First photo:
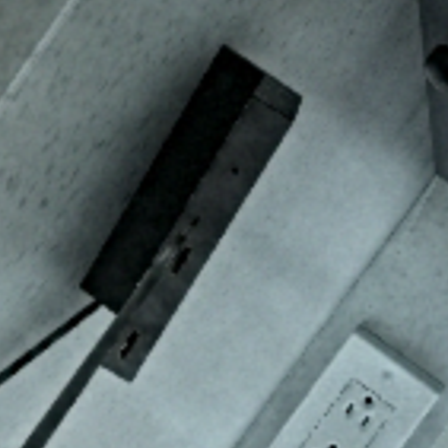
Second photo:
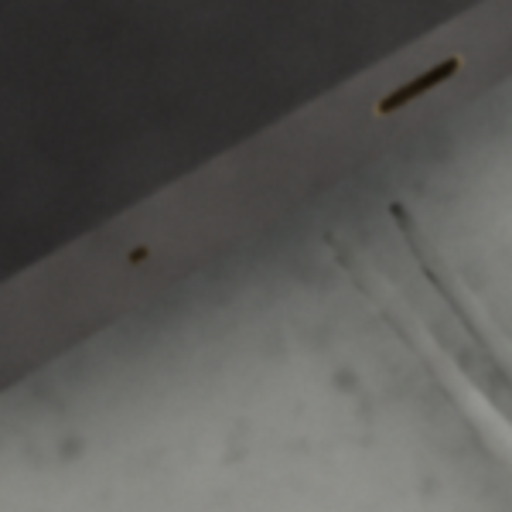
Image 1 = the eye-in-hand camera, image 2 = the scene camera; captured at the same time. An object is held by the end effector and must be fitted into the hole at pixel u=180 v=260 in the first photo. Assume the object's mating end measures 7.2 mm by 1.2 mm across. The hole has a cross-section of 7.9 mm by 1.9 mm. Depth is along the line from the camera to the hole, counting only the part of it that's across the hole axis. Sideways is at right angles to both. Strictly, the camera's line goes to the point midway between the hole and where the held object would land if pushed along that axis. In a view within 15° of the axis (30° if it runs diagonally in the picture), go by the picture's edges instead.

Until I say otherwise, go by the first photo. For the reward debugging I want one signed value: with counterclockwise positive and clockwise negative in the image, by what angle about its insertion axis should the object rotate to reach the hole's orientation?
17°
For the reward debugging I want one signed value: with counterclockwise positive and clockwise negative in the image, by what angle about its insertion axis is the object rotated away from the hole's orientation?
-17°
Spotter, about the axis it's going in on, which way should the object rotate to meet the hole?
Counterclockwise
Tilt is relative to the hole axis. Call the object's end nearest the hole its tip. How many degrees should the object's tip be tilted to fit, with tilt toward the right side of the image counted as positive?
-2°
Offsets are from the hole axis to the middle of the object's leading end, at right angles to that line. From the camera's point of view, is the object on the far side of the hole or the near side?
The near side
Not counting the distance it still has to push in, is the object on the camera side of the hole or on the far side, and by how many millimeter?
On the camera side, 10.0 mm.
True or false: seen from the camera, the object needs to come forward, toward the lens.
False
